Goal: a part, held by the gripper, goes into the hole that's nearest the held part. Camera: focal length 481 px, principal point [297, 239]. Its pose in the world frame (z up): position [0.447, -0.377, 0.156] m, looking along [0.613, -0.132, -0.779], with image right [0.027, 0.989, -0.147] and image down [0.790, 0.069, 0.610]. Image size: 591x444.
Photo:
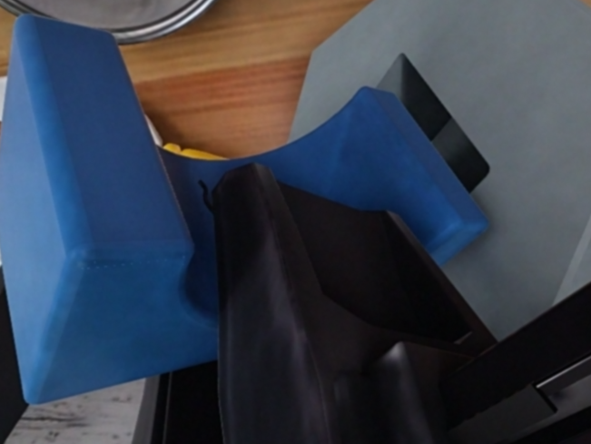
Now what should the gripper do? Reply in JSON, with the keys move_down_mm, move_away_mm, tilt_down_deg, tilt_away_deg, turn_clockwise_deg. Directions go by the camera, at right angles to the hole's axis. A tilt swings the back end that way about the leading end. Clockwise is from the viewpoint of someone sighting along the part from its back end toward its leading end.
{"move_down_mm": -6.4, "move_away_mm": 6.4, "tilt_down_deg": -7, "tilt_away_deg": 9, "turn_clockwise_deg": -3}
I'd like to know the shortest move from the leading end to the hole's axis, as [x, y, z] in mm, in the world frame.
[-3.4, -3.0, -7.8]
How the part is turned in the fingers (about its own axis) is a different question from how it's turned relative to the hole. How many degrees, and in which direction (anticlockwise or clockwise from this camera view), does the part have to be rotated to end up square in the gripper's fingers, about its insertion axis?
2°, anticlockwise
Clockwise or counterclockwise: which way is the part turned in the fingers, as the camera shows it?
clockwise
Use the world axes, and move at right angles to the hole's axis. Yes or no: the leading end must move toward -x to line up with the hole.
yes
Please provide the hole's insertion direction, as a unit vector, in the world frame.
[0.45, 0.75, -0.49]
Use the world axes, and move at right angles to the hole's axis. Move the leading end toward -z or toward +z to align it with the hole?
-z
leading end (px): [386, 210]
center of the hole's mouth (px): [384, 175]
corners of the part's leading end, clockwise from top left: [396, 90], [497, 222], [377, 321], [308, 201]
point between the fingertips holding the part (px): [252, 242]
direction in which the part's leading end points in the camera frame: [0.75, -0.05, 0.65]
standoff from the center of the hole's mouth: 0.33 cm
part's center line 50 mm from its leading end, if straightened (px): [99, 153]
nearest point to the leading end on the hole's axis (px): [372, 171]
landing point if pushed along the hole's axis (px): [398, 212]
